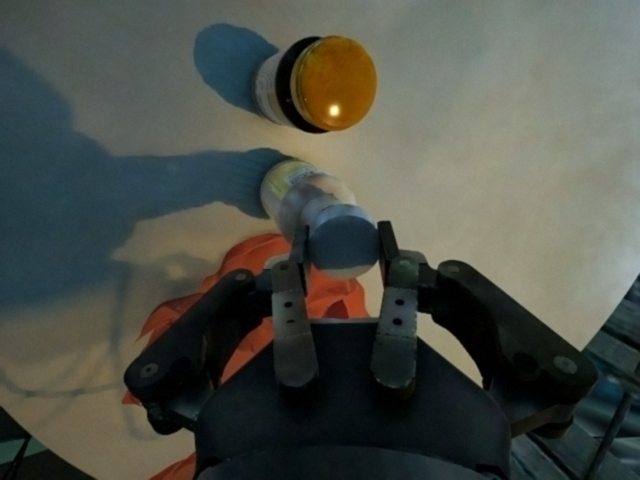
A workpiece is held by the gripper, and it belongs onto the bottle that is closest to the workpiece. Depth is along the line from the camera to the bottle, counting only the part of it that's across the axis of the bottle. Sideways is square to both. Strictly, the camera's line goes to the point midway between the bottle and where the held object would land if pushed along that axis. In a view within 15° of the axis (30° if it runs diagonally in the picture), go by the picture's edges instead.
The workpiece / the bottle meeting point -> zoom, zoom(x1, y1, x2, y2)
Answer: zoom(280, 180, 380, 280)
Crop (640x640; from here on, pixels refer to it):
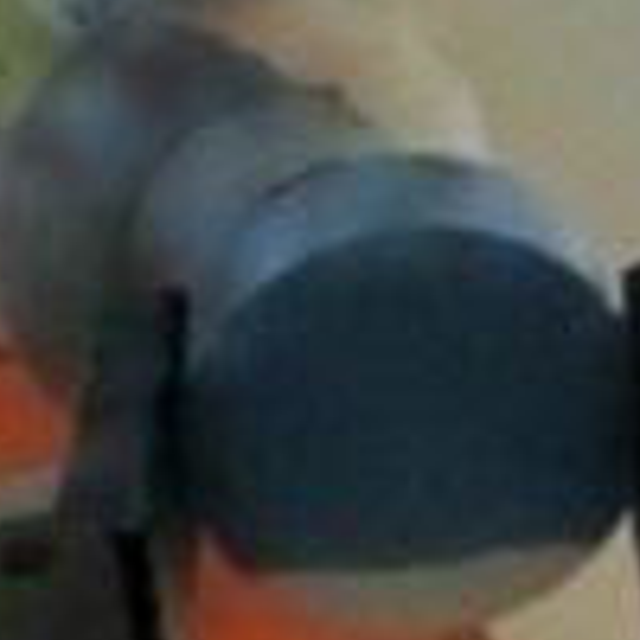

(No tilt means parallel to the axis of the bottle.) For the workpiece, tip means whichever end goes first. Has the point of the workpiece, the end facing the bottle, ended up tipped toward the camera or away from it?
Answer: Away from it

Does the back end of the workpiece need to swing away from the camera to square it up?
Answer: Yes

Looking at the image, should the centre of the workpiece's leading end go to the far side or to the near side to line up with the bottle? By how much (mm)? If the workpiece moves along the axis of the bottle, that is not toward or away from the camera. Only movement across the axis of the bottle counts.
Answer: 0.0 mm

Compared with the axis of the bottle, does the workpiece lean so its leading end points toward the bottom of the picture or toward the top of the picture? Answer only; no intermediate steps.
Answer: Up

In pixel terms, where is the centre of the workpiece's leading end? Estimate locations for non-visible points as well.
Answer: (399, 358)

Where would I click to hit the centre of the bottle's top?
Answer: (350, 314)

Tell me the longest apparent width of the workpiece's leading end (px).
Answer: 439 px

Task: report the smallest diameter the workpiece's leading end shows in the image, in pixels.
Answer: 386 px

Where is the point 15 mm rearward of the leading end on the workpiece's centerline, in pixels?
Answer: (417, 440)

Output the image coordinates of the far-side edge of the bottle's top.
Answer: (452, 402)

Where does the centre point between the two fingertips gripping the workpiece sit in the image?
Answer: (410, 369)

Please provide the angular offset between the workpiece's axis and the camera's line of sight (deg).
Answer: 28°

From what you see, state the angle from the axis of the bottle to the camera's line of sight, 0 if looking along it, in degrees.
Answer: 32°

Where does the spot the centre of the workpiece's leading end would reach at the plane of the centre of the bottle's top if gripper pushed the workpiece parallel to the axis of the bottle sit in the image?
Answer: (349, 315)

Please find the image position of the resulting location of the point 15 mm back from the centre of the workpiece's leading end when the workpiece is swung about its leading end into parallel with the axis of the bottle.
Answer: (473, 423)
